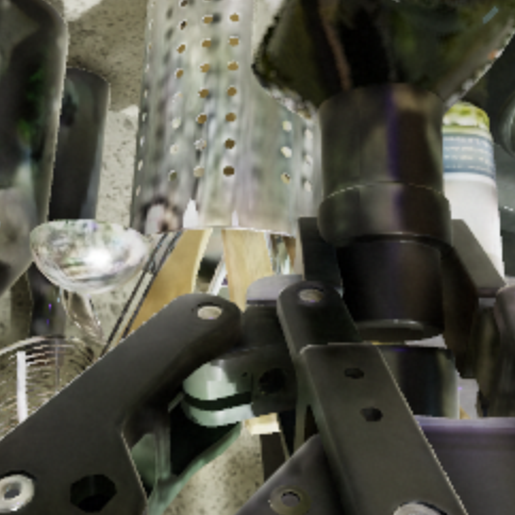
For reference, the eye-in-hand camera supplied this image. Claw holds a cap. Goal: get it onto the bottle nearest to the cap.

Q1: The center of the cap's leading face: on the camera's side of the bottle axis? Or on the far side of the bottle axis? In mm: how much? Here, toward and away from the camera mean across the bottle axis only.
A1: Hard to tell from this view: probably between 2.0 mm to the camera's side and 9.0 mm to the far side. A closer look or another angle would help.
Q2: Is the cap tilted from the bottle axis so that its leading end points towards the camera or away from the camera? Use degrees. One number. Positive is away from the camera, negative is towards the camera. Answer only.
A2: -4
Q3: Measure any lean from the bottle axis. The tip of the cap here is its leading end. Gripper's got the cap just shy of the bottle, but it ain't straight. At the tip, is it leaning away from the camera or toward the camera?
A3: Toward
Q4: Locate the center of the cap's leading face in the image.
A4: (386, 350)
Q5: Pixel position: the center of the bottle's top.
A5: (386, 333)
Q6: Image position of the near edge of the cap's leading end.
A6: (386, 344)
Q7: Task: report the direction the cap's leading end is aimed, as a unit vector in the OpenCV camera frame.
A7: [0.02, -0.97, 0.23]
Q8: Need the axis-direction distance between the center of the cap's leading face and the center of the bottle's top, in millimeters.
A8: 3.0 mm
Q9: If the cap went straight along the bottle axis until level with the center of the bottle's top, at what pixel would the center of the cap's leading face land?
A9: (386, 337)
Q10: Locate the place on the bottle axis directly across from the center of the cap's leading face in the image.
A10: (387, 346)
